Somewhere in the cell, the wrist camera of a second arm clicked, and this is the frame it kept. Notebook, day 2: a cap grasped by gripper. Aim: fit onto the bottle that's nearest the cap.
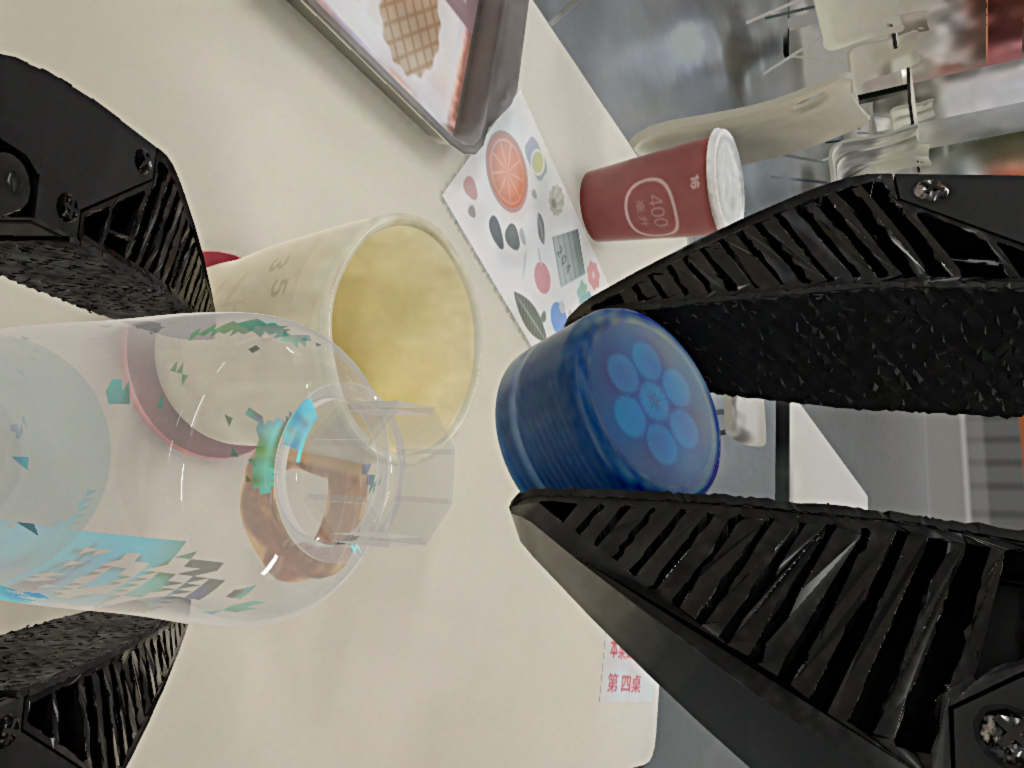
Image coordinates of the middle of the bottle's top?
[412, 474]
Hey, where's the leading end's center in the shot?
[574, 439]
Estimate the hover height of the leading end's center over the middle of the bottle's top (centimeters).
2.92
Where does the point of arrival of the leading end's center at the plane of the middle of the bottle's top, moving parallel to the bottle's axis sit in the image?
[424, 439]
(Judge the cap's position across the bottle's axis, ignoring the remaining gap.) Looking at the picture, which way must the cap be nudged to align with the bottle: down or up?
Down
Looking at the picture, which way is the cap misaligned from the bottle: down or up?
Up
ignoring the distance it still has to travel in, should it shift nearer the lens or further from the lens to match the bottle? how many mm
nearer the lens, 3.1 mm
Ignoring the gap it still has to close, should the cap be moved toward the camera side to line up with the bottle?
Yes
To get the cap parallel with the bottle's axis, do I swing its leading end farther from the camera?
no
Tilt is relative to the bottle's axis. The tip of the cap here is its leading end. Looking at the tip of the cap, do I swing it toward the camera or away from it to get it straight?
Toward
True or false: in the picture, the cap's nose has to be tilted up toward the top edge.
True
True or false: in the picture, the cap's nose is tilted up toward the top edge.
False
